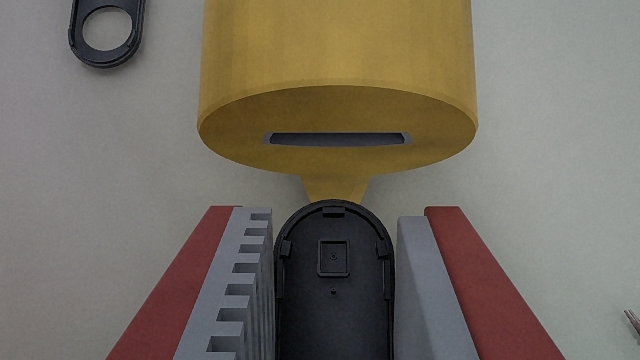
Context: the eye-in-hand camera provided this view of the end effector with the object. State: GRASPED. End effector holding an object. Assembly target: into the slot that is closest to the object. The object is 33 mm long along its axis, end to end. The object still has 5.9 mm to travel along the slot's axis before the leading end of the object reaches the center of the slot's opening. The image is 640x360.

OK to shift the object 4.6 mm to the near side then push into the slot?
Yes. It's already straight, so go ahead.

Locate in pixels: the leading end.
(333, 198)

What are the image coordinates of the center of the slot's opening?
(336, 139)

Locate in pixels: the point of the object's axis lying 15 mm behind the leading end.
(333, 326)

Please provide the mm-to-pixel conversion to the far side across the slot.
2.8

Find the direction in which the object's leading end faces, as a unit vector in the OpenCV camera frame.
[0.01, -0.96, 0.29]

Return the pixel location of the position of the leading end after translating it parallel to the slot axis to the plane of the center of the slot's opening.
(333, 152)

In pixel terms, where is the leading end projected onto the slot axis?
(336, 189)

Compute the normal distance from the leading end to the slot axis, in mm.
4.6 mm
